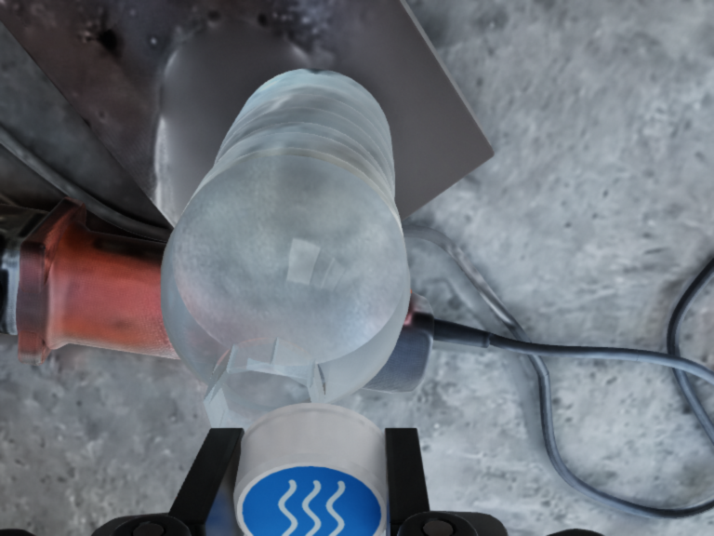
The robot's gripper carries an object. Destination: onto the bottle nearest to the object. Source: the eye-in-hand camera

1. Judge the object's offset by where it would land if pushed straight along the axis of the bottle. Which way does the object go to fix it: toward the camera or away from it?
Toward the camera, 1.8 mm.

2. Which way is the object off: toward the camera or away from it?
Away from the camera, 1.8 mm.

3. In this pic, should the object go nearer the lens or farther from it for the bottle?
Nearer

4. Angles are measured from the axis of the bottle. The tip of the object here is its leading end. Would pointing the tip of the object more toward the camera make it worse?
Yes

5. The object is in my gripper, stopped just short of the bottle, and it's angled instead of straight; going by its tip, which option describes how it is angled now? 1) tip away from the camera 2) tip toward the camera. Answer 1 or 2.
2

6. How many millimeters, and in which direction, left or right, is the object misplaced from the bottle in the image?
12.2 mm, right
